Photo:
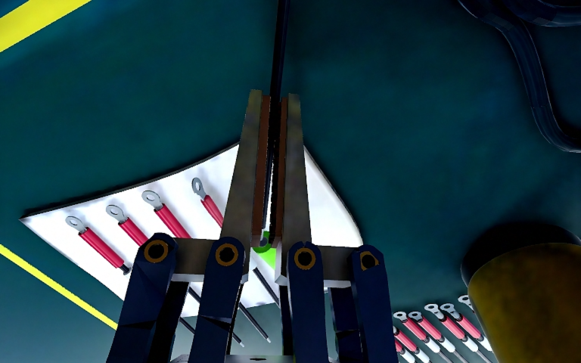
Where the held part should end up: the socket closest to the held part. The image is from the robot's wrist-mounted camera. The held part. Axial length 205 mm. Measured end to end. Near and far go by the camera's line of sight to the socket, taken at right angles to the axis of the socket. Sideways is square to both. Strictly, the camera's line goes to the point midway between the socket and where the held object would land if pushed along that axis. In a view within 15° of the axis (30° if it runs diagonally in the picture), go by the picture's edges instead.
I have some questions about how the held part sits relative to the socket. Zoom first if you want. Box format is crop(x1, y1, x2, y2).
crop(190, 160, 290, 260)
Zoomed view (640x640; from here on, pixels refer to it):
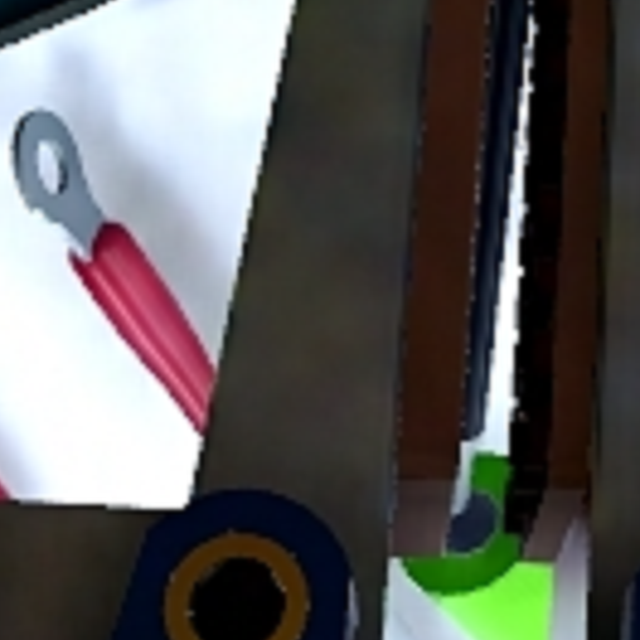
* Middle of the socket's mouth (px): [466, 521]
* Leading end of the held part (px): [453, 504]
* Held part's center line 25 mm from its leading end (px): [474, 289]
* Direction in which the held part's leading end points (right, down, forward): [-0.13, 0.78, 0.61]
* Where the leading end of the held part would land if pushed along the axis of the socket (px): [467, 520]
